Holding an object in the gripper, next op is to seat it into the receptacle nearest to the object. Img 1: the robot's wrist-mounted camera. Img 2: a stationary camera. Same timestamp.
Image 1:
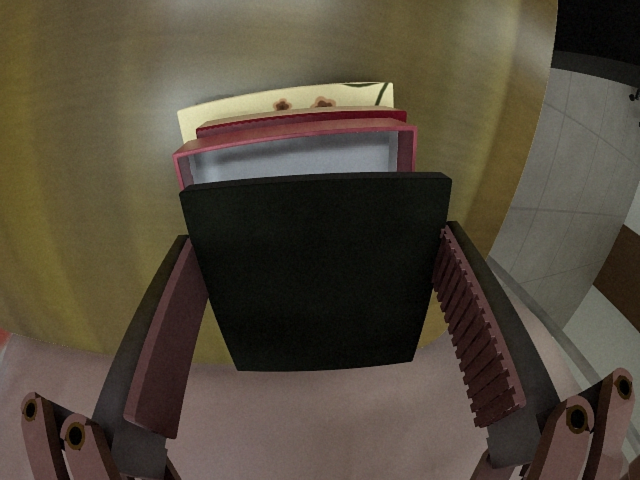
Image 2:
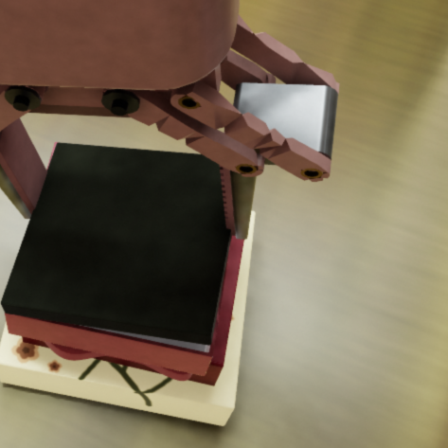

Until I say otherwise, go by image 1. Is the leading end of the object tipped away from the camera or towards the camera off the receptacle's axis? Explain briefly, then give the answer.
If it were straight, the object would be seen about 43° from end-on
It's seen about 38° from end-on
Its rear end leans 43 - 38 = 5° towards the camera, so its leading end points away from the camera
Answer: away
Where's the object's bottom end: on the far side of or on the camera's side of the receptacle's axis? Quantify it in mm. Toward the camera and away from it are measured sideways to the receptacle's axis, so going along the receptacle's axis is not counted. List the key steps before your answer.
Image 1: leading end at (320, 286), receptacle at (310, 247)
Image 2: leading end at (127, 240), receptacle at (127, 240)
Let g be the gap along the axis, d the offset away from image 1's camera, and s the offset to the right in image 1
s ≈ -0.7 mm
In image 1 it looks 14.3 mm out along the axis: 0.57 g + 0.82 d = 14.3
In image 2 it looks 0.2 mm out along the axis: 0.5 g - 0.86 d + 0.07 s = 0.2
Solving: g = 13.9 mm, d = 7.8 mm
Answer: far side, 7.8 mm
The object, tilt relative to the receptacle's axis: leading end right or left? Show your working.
Leading end at (320, 286)
10 mm back along its center line: (321, 306)
If it were straight, that would be at (327, 306)
The difference has a component of 4.8 px left
At about 3.11 px/mm, that's 4.8 / 3.11 = 1.5 mm
Its rear end leans asin(1.5 / 10) = 9° that way, so its leading end points right
Answer: right
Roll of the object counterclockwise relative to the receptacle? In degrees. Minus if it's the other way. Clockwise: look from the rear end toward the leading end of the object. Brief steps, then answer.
Across its leading end, its midline runs from (215, 290) to (425, 279)
Matched to the receptacle, that would run from (216, 291) to (425, 277)
So it's rolled about 1° clockwise
Answer: -1
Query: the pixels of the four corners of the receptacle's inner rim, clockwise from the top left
(175, 157), (414, 129), (395, 303), (233, 333)
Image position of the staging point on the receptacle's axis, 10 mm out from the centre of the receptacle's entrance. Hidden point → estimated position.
(315, 263)
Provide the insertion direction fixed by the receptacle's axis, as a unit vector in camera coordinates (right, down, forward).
[-0.20, -0.52, 0.83]
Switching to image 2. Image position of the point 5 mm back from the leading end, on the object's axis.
(126, 232)
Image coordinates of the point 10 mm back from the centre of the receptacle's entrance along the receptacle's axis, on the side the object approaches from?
(128, 228)
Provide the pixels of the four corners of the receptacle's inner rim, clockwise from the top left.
(57, 144), (238, 176), (209, 353), (7, 310)
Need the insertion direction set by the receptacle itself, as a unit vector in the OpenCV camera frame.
[0.04, 0.48, 0.88]
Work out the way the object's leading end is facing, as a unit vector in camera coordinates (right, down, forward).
[0.19, 0.56, 0.81]
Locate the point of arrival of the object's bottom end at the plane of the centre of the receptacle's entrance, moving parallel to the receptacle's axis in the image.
(125, 257)
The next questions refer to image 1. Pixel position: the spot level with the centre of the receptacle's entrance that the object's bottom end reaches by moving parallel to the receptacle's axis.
(313, 263)
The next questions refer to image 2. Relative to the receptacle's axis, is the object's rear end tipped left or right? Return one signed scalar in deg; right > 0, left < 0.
-9
